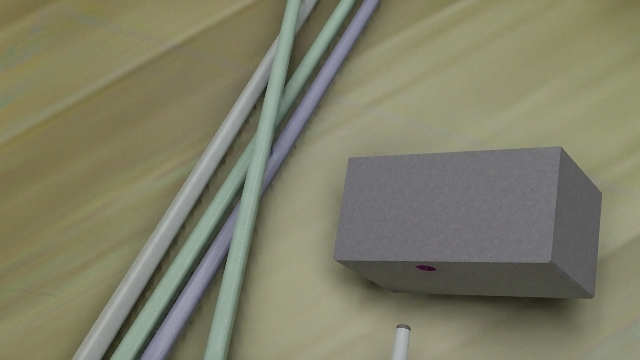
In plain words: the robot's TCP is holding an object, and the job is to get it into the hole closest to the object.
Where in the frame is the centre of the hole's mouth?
(426, 268)
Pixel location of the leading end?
(403, 326)
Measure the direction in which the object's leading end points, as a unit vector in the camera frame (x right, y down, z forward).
[0.17, -0.86, 0.47]
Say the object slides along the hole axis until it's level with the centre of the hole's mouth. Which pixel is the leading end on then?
(411, 266)
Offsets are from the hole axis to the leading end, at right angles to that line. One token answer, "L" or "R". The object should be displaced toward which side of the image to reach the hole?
R
